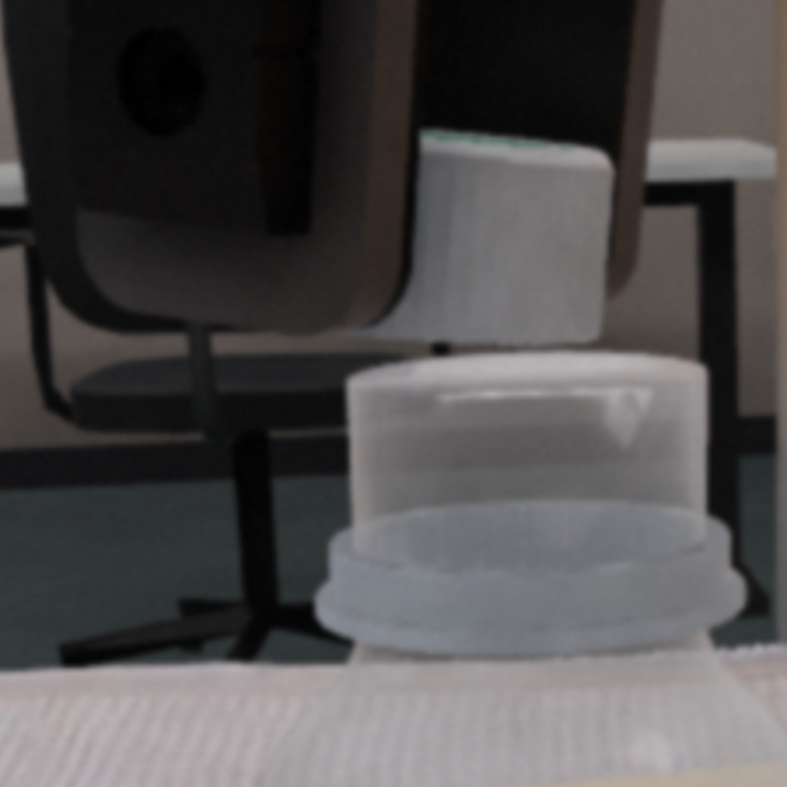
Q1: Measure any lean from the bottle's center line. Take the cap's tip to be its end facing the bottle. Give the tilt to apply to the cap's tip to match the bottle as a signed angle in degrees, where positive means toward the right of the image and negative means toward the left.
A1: +7°

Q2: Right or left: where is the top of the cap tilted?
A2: right

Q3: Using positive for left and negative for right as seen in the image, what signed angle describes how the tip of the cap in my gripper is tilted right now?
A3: 7°

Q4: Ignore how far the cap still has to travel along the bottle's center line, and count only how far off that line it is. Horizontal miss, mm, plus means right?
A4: -9.8 mm

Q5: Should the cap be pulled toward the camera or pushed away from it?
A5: pulled
